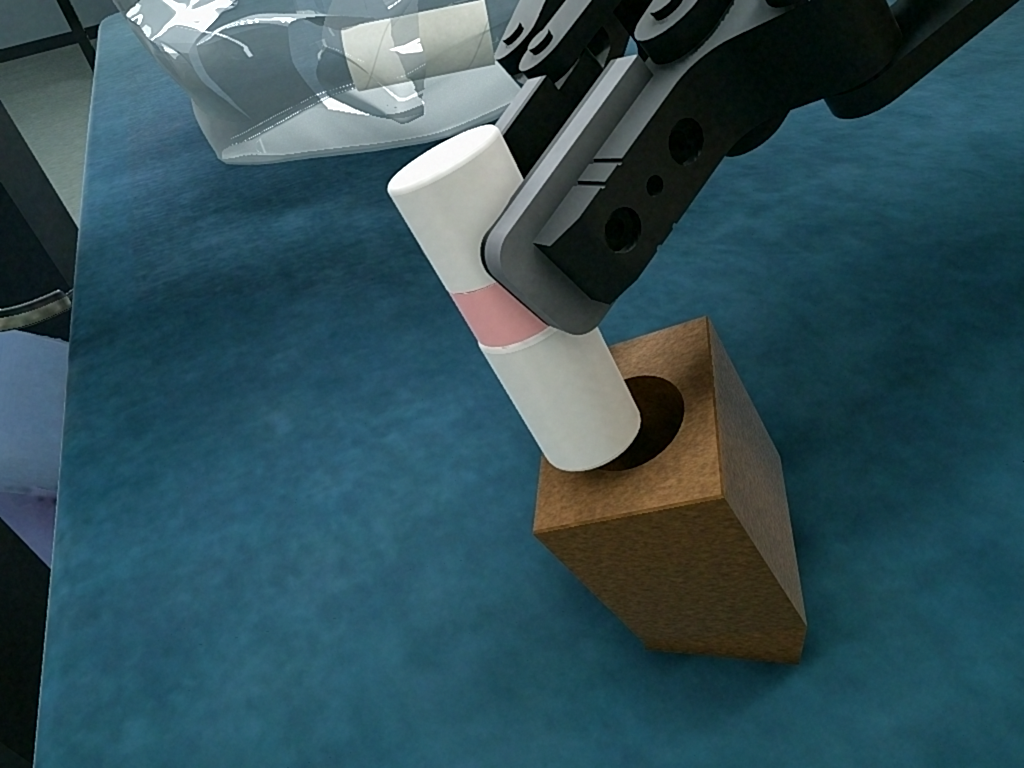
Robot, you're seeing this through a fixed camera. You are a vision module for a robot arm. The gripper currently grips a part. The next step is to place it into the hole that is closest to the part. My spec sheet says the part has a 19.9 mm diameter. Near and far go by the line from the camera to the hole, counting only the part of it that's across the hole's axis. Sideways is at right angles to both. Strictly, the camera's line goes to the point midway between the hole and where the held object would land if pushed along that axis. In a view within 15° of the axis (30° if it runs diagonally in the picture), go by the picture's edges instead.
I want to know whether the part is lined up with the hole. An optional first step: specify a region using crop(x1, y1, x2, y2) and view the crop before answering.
crop(220, 10, 830, 620)
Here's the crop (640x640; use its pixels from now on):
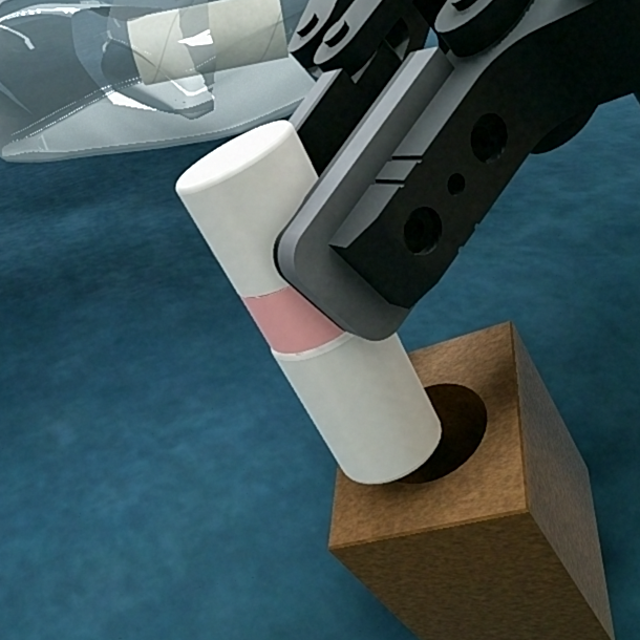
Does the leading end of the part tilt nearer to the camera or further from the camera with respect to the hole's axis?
Nearer
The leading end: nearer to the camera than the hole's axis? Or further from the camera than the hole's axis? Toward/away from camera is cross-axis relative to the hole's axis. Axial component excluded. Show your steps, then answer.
Leading end at [392, 447], hole at [428, 431]
Gap along the axis ≈ 4.7 mm
Pushed straight in, it lands at [403, 461]
Its miss has a component of 9.7 px nearer to the camera
Scale that way ≈ 3.8 px/mm
Offset = 9.7 / 3.8 = 2.6 mm
=> Nearer
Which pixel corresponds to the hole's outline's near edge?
[457, 468]
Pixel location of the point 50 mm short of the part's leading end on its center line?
[263, 212]
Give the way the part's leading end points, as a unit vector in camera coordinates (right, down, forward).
[0.45, 0.76, 0.48]
